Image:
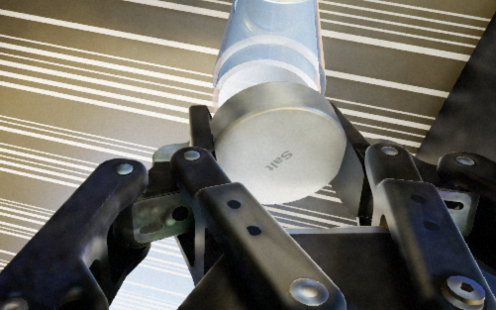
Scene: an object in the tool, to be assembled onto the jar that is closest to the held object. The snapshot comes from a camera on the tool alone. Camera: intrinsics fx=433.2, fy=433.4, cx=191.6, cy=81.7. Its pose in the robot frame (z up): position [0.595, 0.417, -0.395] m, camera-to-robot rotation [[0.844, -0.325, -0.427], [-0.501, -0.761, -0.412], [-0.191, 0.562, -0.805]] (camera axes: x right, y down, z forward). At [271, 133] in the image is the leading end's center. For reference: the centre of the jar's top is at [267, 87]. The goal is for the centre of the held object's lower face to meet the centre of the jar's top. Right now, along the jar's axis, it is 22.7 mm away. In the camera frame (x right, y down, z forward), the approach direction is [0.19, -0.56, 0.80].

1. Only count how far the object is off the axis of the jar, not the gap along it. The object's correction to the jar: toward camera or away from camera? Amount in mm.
Toward camera, 3 mm.

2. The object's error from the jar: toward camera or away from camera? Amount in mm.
Away from camera, 3 mm.

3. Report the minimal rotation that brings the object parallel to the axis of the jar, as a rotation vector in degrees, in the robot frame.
[-7, -11, 0]

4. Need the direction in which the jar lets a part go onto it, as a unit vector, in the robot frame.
[0.00, 0.00, -1.00]

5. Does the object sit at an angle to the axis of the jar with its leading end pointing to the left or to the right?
left

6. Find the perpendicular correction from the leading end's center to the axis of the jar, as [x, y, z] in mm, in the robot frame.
[-0.9, 3.8, 0.0]

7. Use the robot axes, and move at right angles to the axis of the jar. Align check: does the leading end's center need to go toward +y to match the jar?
yes
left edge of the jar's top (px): [213, 83]
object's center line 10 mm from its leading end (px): [277, 153]
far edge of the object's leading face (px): [267, 177]
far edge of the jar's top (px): [264, 129]
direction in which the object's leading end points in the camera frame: [-0.04, -0.57, 0.82]
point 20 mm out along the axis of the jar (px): [264, 120]
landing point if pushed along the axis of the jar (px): [273, 94]
